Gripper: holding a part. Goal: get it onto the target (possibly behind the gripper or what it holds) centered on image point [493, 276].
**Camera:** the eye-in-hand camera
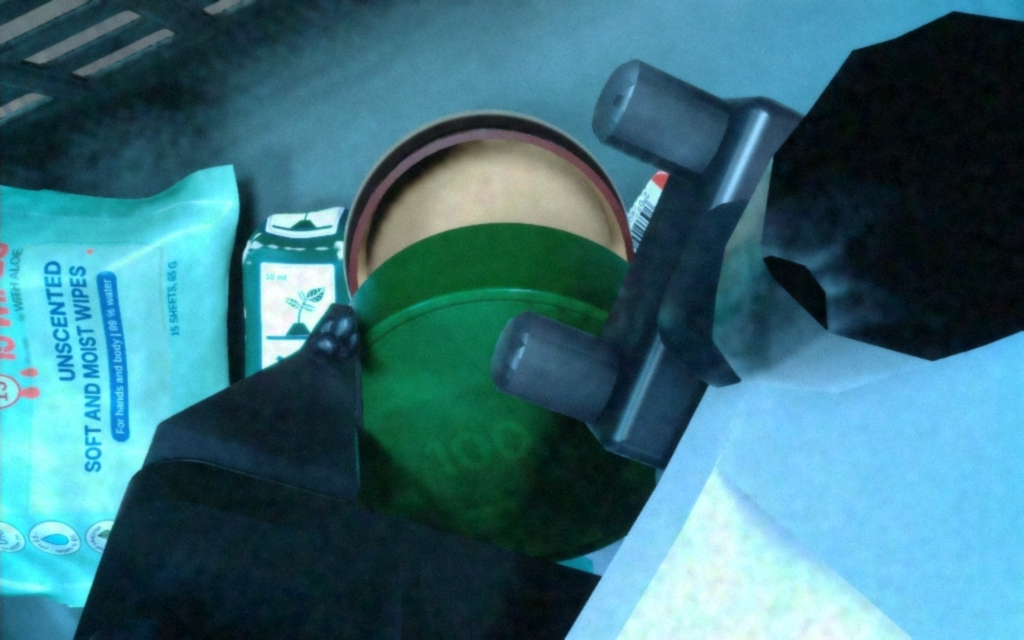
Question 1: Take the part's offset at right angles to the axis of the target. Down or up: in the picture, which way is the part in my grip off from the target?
down
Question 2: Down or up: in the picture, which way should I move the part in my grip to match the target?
up
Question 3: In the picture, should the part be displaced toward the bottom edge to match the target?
No
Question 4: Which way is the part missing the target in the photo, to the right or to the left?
It's missing it to the right.
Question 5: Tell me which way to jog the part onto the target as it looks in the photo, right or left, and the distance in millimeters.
Left, 2.1 millimeters
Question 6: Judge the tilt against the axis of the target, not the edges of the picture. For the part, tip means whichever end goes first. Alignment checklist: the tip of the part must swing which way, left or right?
left
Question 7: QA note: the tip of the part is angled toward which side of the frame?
Right
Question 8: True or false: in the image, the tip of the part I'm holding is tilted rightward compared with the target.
True
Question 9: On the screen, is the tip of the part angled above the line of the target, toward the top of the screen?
Yes
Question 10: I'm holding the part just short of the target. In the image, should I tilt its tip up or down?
Down
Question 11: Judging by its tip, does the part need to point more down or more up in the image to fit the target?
down
